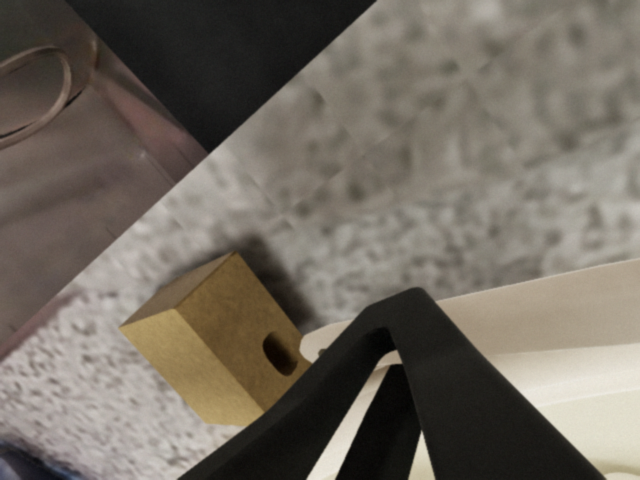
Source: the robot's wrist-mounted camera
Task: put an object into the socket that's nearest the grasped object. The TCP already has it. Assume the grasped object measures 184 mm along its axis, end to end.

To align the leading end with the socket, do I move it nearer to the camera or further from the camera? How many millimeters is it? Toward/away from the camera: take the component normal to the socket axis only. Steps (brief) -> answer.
Leading end at (305, 351), socket at (280, 353)
Gap along the axis ≈ 16.8 mm
Pushed straight in, it lands at (268, 356)
Its miss has a component of 12.8 px nearer to the camera
Scale that way ≈ 2.63 px/mm
Offset = 12.8 / 2.63 = 4.9 mm
Answer: further, 4.9 mm

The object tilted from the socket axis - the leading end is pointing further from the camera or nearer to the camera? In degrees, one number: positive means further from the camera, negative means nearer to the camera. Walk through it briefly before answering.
If it were straight, the object would be seen about 41° from end-on
It's seen about 43° from end-on
Its rear end leans 43 - 41 = 2° further from the camera, so its leading end points nearer to the camera
Answer: -2
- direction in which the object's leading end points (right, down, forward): [-0.70, 0.28, 0.66]
